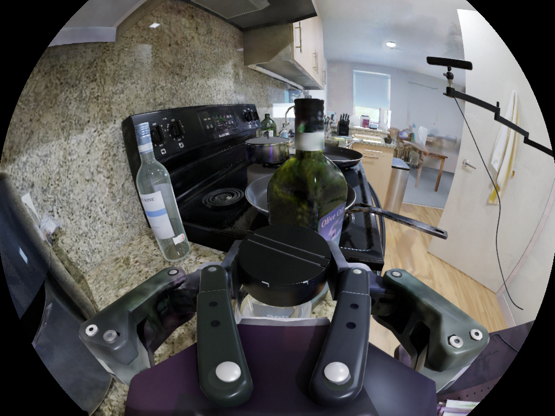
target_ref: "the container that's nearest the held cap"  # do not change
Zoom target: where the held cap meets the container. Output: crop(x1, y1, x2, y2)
crop(210, 200, 380, 370)
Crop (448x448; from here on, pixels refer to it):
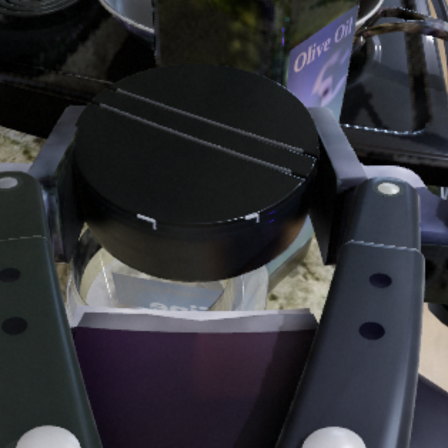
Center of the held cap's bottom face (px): (195, 189)
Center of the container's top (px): (151, 259)
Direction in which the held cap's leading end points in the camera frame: [0.02, 0.89, 0.46]
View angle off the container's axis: 35°
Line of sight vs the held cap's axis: 44°
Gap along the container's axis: 36 mm
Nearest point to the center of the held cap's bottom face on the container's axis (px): (141, 179)
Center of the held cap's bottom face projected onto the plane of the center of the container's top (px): (196, 268)
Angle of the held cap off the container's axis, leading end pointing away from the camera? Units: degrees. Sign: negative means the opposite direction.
-1
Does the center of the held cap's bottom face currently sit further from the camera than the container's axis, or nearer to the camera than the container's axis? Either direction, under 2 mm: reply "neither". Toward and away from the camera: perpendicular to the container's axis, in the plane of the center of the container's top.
Nearer
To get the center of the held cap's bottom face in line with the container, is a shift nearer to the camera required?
No
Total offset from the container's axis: 14 mm
